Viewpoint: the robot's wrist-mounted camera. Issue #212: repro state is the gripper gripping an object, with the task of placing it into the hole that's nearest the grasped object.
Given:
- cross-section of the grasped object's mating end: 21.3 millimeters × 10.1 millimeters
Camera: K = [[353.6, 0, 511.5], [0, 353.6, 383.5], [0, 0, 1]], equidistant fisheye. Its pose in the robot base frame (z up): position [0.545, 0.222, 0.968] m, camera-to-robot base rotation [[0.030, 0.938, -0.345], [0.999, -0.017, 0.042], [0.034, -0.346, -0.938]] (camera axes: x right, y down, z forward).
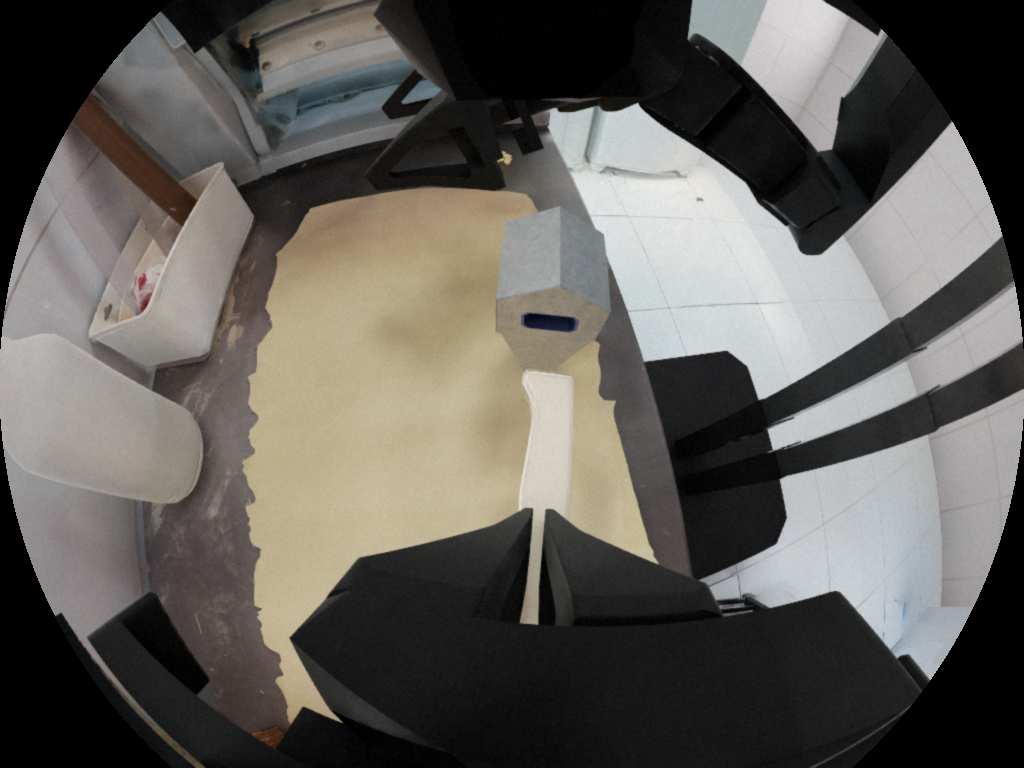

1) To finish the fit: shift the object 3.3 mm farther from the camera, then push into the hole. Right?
No. Tilt the object's back end 7° farther from the camera, pivoting on its leading end. Turn it 2° counterclockwise, as seen from its back end. Then make that move, and push it straight in.

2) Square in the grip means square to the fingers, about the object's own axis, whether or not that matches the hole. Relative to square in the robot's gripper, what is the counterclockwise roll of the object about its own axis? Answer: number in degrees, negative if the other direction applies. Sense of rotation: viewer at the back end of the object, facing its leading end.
-10

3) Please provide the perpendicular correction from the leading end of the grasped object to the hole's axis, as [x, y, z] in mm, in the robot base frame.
[0.0, 0.3, -3.3]

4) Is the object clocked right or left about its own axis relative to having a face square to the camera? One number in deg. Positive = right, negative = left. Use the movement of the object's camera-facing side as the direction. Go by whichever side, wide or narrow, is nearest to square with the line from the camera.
9

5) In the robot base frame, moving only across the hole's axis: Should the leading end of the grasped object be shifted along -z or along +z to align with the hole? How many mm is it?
-z, 3.3 mm

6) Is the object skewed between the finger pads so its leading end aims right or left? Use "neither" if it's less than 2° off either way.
neither

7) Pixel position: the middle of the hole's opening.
[549, 322]

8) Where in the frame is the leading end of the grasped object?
[547, 374]

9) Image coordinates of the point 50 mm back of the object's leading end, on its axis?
[540, 497]

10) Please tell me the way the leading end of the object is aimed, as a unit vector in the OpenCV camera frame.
[0.09, -0.89, 0.45]

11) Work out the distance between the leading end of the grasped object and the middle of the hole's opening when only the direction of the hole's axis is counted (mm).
26.5 mm

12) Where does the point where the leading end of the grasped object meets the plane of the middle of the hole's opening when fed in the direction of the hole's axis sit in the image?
[550, 319]
